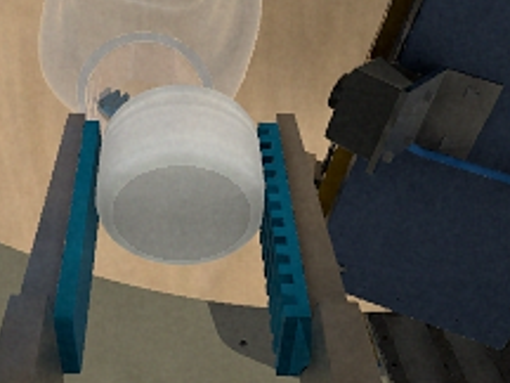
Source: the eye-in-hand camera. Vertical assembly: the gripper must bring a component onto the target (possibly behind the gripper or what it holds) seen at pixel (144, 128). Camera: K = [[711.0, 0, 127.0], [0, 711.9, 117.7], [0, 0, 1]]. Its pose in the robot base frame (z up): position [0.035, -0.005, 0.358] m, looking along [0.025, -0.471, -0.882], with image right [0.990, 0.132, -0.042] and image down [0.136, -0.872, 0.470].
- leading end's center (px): x=180, y=140
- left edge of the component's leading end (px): x=105, y=139
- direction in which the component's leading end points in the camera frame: [0.05, -0.63, 0.77]
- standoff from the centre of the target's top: 7 mm
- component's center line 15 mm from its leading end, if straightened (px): x=182, y=178
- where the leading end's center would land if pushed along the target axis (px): x=179, y=124
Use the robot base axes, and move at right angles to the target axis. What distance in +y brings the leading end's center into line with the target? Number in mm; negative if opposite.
-2
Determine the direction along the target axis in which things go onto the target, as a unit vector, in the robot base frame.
[0.00, 0.00, -1.00]
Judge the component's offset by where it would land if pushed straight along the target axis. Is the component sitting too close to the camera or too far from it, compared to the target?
Too close
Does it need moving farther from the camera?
Yes.
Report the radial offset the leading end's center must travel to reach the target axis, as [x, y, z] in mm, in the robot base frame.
[-7.6, -2.2, 0.0]
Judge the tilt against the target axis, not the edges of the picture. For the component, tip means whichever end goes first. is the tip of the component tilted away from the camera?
no
